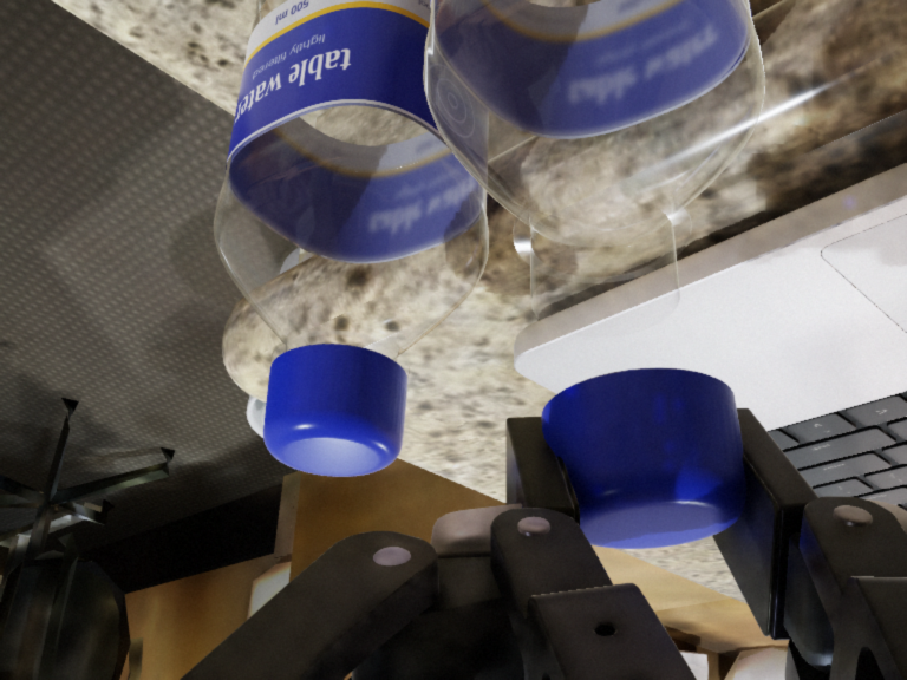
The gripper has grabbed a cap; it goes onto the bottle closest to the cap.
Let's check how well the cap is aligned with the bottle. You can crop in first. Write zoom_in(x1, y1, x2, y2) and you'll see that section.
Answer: zoom_in(440, 200, 870, 630)
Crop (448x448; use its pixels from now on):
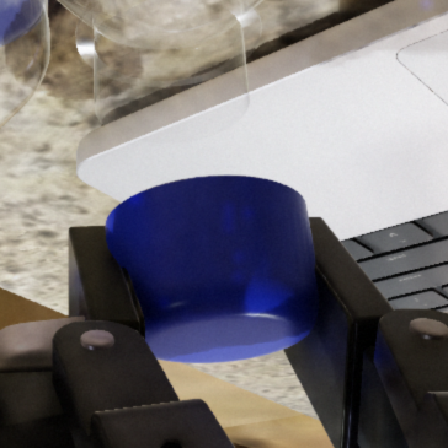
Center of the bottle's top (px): (171, 106)
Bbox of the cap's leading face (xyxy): [105, 173, 306, 255]
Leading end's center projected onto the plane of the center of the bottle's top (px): (197, 110)
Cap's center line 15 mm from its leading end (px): (215, 308)
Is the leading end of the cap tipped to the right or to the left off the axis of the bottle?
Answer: Left
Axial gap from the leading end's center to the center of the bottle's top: 19.7 mm
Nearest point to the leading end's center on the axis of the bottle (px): (177, 214)
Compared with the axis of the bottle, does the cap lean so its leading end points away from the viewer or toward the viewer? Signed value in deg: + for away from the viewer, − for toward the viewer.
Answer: -1
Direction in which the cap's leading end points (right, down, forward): [-0.03, -0.88, 0.47]
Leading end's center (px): (204, 217)
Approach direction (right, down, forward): [0.03, -0.88, 0.48]
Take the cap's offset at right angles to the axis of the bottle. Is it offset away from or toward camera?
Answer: Away
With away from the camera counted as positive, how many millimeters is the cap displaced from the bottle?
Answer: 1.9 mm
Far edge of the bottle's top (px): (174, 143)
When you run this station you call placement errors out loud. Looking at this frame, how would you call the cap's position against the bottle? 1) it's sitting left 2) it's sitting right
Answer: 2
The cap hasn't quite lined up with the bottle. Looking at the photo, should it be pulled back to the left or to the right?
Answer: It should be pulled back to the left.
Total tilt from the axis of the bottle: 3°
